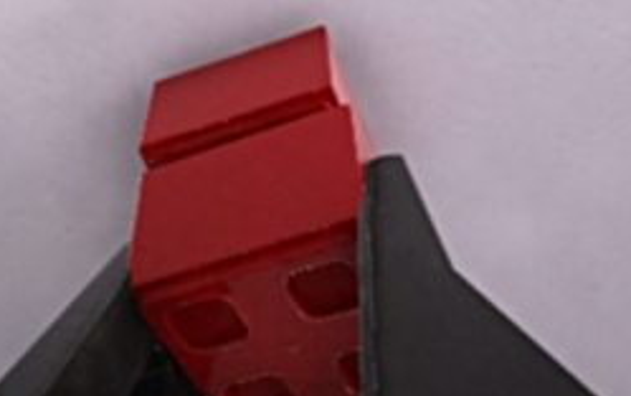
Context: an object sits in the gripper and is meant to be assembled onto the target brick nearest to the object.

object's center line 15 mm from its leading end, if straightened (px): (288, 292)
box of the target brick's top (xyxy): [145, 101, 391, 303]
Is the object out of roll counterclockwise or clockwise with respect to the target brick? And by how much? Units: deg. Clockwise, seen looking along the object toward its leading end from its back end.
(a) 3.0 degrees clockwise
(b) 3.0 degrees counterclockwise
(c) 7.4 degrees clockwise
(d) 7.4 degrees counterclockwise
b
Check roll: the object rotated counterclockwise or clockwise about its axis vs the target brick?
counterclockwise
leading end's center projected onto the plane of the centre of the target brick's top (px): (286, 184)
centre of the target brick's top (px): (270, 207)
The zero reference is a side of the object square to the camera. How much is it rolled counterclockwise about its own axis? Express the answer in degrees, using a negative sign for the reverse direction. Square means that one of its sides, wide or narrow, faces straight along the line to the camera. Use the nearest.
21.9
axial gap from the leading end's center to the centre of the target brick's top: 6.7 mm
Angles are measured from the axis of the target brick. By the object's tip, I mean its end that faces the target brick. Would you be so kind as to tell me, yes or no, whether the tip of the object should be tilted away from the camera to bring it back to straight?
Yes
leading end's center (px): (287, 214)
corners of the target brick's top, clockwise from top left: (145, 159), (327, 101), (391, 254), (218, 303)
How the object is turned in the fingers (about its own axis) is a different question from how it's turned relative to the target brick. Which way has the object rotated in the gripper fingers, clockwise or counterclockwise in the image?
Counterclockwise
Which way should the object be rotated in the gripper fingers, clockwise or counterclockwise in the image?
Clockwise
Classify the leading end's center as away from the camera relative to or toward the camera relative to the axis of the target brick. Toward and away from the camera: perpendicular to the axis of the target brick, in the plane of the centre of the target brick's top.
toward
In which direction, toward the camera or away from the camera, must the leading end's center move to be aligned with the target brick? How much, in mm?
4.1 mm away
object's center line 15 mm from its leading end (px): (291, 305)
